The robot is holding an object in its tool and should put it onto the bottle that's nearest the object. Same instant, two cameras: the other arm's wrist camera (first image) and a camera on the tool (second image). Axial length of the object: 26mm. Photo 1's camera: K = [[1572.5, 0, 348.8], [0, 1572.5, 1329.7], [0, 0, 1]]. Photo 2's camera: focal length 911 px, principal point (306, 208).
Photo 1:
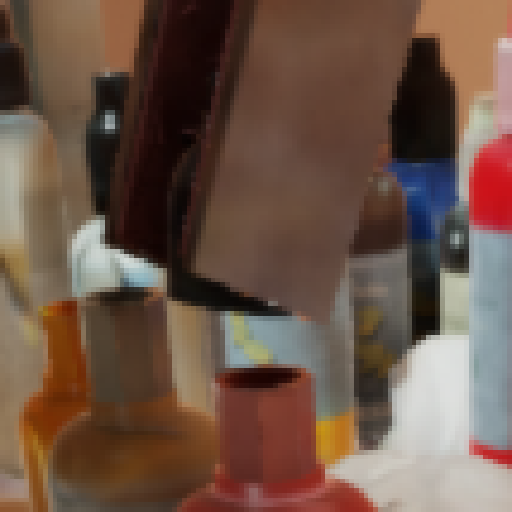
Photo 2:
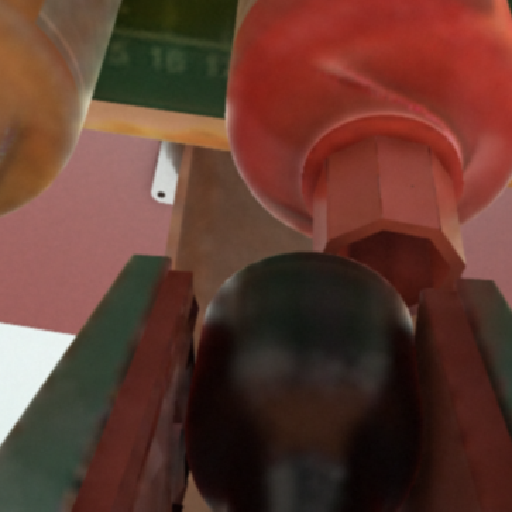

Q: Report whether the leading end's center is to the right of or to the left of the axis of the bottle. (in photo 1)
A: left

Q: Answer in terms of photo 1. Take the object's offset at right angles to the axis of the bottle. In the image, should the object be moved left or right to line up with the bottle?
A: Right

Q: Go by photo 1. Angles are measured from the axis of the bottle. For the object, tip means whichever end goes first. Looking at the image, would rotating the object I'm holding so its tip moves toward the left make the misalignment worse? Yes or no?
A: Yes

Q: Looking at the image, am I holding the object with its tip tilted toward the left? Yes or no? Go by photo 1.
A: Yes

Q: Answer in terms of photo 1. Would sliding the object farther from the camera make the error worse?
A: Yes

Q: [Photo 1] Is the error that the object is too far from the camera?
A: Yes

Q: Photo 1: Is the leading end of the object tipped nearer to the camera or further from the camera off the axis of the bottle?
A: nearer

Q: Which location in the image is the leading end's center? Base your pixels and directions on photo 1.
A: (230, 306)

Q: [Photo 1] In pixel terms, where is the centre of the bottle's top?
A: (263, 377)

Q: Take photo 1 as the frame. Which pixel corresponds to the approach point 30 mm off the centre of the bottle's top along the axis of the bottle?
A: (243, 123)

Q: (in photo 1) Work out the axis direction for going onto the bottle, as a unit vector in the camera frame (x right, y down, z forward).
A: [0.05, 0.71, 0.70]

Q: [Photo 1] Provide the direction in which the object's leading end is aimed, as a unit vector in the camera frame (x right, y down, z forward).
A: [-0.13, 0.79, 0.60]

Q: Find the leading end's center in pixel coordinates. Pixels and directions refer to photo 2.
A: (307, 336)

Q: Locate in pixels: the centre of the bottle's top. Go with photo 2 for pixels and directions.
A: (389, 273)

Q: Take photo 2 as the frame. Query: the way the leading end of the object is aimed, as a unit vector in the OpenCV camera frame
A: [0.02, -0.51, 0.86]

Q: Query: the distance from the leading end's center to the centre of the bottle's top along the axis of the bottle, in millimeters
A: 7.8

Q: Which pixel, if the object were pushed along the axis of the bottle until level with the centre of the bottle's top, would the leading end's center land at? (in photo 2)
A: (308, 273)

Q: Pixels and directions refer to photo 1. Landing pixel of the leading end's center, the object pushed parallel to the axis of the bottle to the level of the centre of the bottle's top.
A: (235, 367)

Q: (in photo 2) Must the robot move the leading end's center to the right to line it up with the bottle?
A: yes

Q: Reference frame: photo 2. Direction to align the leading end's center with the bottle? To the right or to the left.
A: right
